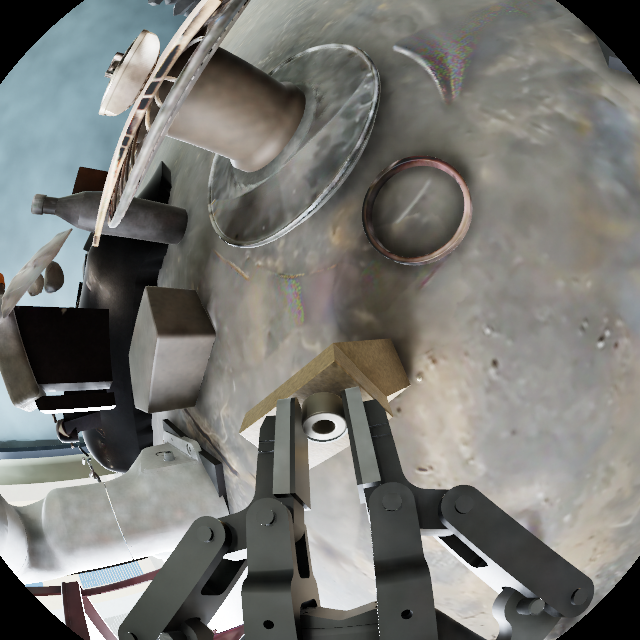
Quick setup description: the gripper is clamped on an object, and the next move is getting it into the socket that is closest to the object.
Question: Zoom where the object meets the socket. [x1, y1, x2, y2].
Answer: [250, 310, 410, 470]
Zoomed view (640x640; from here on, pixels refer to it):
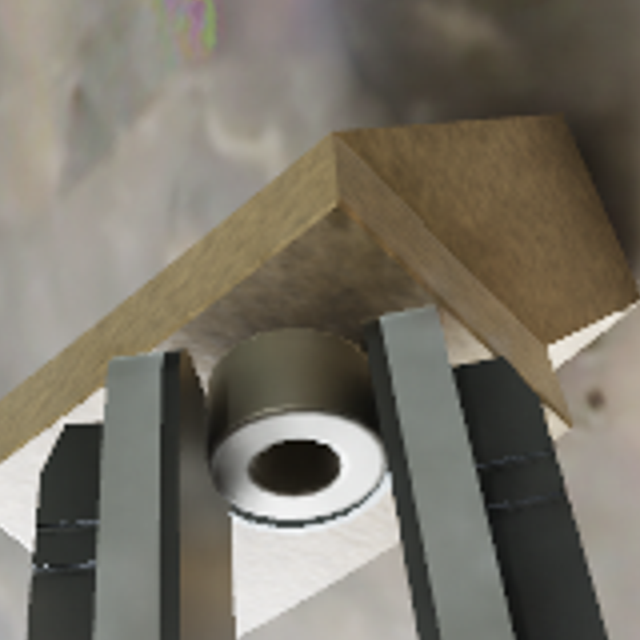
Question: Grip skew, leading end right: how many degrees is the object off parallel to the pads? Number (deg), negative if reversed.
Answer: 0
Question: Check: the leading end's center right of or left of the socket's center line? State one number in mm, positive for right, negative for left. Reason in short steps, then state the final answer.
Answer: Leading end at [291, 386], socket at [290, 457]
Gap along the axis ≈ 2.9 mm
Pushed straight in, it lands at [291, 368]
Its miss has a component of 1.8 px right
Scale that way ≈ 9.61 px/mm
Offset = 1.8 / 9.61 = 0.2 mm
Answer: 0.2
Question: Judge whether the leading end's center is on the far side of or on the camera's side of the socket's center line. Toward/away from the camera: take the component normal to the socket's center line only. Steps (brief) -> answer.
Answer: Leading end at [291, 386], socket at [290, 457]
Gap along the axis ≈ 2.9 mm
Pushed straight in, it lands at [291, 368]
Its miss has a component of 88.5 px towards the camera
Scale that way ≈ 7.36 px/mm
Offset = 88.5 / 7.36 = 12.0 mm
Answer: camera's side
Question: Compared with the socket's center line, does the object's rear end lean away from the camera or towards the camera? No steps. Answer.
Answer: away
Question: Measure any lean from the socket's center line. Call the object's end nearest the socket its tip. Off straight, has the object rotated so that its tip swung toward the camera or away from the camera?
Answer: Toward the camera
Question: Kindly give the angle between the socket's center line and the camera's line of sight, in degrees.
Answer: 41 degrees
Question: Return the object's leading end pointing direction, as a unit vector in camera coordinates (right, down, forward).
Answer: [-0.05, -0.49, 0.87]
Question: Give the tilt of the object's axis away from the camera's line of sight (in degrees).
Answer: 47 degrees
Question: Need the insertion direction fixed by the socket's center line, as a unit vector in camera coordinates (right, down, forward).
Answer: [0.00, -0.33, 0.94]
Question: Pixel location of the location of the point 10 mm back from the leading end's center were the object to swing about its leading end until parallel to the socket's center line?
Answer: [292, 450]
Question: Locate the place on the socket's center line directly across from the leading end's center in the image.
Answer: [290, 475]
